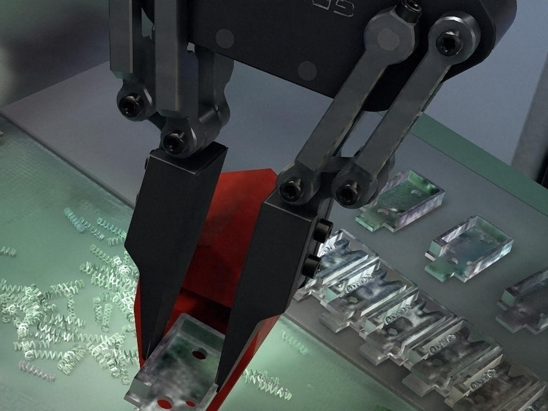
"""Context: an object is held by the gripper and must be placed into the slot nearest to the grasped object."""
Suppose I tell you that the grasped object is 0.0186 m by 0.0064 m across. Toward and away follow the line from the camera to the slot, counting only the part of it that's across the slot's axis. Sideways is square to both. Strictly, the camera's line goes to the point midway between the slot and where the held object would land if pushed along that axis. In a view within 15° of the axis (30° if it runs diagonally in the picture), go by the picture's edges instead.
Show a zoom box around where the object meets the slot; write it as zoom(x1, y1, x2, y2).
zoom(110, 191, 330, 411)
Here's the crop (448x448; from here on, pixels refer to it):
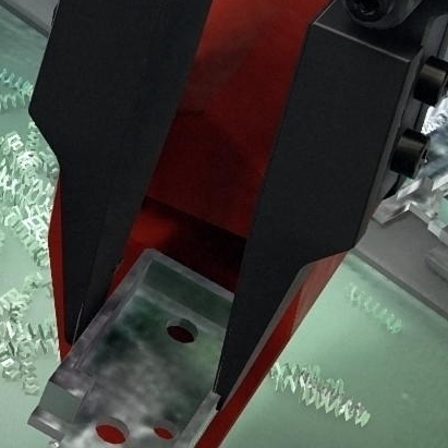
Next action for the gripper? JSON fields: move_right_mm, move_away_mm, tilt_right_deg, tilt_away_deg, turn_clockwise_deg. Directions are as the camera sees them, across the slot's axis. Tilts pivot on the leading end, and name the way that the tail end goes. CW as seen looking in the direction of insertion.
{"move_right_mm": -7.5, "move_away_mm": -1.9, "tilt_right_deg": 0, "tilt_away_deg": 1, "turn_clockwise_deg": -9}
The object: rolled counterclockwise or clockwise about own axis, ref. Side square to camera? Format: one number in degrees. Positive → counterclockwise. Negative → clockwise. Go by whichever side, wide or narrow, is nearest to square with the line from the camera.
7.8
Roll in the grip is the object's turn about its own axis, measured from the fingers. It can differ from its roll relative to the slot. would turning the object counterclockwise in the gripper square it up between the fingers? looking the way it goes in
yes
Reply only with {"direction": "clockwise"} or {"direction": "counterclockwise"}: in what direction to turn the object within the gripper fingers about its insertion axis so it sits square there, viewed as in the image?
{"direction": "counterclockwise"}
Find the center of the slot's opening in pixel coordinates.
(177, 233)
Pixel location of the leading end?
(203, 297)
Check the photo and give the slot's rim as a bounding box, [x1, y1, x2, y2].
[103, 181, 252, 286]
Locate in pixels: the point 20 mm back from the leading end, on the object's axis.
(138, 390)
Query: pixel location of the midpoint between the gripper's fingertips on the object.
(153, 379)
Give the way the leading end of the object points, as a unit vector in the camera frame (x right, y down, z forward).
[0.37, -0.50, 0.78]
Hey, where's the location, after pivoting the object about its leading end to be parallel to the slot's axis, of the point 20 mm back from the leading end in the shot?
(136, 390)
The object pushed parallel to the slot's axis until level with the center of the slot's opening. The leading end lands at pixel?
(218, 276)
